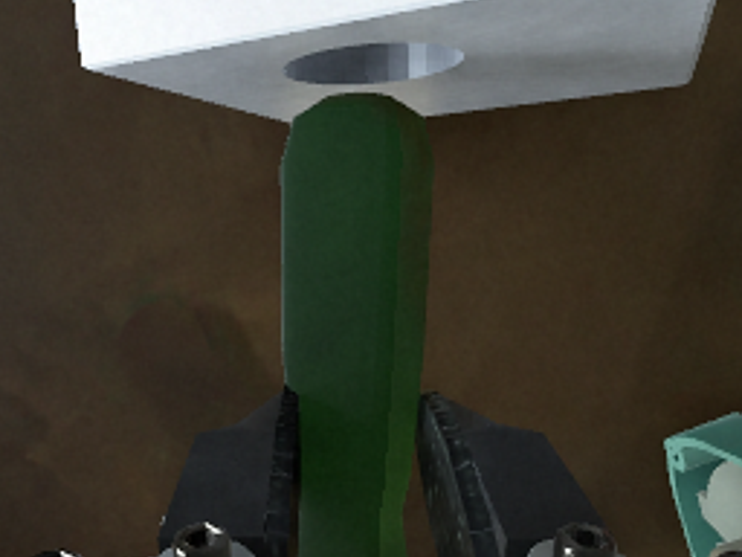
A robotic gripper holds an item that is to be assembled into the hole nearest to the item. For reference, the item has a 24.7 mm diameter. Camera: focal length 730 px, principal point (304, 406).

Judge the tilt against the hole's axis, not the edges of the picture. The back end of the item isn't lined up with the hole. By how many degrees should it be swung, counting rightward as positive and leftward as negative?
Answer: +4°

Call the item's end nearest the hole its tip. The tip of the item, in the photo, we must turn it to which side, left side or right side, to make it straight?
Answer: left

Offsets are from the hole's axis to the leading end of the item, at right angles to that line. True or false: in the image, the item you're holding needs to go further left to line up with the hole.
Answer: False

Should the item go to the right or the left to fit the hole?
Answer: It should go to the right.

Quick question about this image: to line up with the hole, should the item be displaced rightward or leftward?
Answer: It should be displaced rightward.

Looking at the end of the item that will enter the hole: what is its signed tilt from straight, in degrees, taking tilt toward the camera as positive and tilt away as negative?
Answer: -3°

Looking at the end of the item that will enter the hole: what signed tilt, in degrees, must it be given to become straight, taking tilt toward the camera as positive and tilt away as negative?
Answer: 3°

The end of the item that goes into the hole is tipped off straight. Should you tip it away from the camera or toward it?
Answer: toward
